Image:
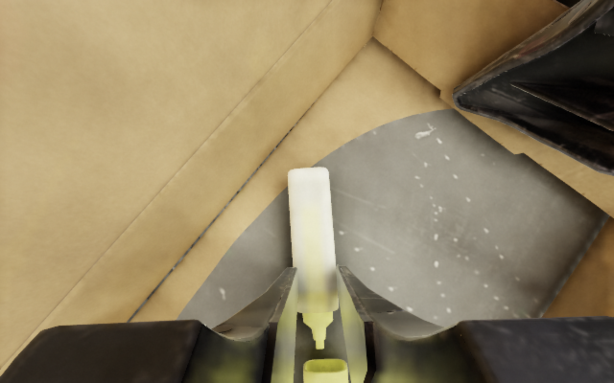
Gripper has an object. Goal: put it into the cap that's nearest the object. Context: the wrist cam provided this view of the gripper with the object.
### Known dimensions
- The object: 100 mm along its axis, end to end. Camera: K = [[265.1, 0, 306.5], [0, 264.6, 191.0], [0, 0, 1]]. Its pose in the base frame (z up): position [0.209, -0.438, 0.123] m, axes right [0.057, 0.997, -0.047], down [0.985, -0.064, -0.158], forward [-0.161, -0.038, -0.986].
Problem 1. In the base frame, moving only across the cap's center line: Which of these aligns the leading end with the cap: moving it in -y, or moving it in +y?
+y

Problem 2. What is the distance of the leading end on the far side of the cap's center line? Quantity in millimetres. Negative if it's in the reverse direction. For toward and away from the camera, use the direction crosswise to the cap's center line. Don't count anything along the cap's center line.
+2.2

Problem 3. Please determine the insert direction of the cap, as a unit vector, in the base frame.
[1.00, 0.00, 0.00]

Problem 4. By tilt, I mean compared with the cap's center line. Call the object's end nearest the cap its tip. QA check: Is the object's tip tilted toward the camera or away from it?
The tip is tilted 9° away from the camera.

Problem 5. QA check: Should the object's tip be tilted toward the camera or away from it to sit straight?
The tip should be tilted 9° toward the camera.

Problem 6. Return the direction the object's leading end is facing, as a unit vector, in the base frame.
[0.99, 0.00, -0.15]

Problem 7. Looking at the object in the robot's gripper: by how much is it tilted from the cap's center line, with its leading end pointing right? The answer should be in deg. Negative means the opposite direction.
0
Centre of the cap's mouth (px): (325, 365)
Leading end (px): (320, 348)
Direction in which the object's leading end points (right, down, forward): [0.07, 1.00, -0.01]
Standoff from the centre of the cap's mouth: 7.9 mm
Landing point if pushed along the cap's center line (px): (321, 363)
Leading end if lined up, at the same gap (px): (324, 349)
